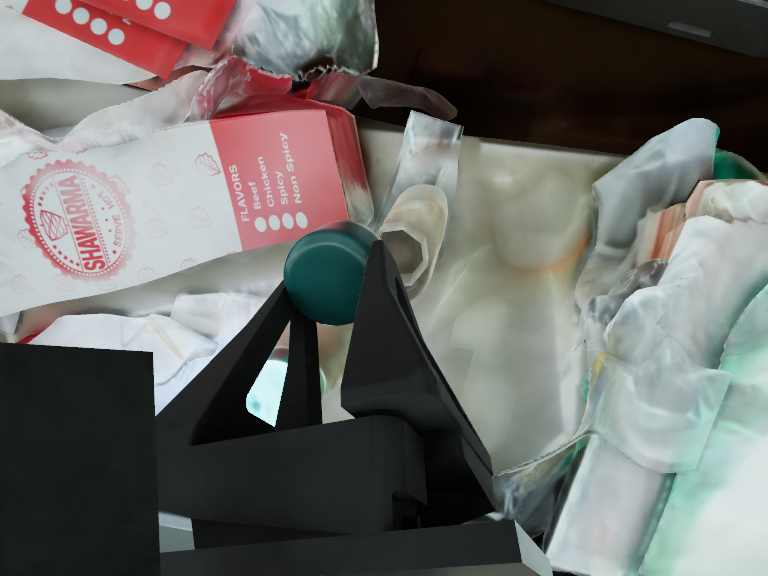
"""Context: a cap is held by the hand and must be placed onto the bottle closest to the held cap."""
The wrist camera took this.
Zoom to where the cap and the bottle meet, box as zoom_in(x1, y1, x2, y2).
zoom_in(240, 100, 490, 350)
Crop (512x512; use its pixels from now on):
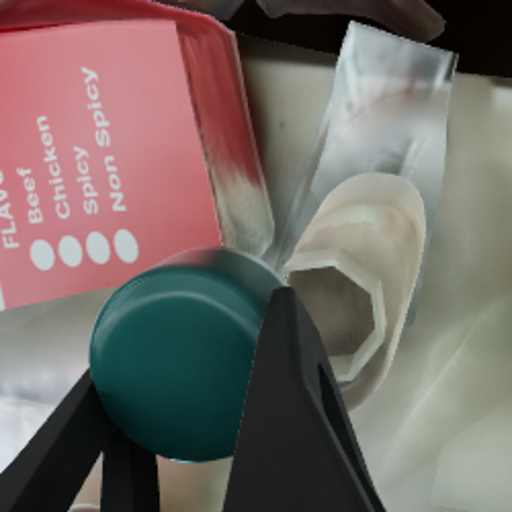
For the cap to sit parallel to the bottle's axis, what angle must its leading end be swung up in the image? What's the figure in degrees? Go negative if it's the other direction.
-1.6
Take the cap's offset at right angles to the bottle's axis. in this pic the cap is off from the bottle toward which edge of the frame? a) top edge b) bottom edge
a
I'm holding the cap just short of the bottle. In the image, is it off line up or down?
up
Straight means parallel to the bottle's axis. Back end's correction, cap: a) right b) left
a
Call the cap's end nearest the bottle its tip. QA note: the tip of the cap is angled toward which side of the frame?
Right
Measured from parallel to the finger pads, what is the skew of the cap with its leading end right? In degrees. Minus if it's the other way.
-0.8
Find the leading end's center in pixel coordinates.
(217, 337)
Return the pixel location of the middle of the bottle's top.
(318, 324)
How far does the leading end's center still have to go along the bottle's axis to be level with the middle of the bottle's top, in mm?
Unclear when looking along the axis: probably 23 to 44 mm. A side view would settle it.
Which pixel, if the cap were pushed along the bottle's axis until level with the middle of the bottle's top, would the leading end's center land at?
(246, 305)
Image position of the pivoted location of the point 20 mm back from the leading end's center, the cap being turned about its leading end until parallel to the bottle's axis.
(191, 364)
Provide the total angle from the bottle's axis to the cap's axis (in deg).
3.3°
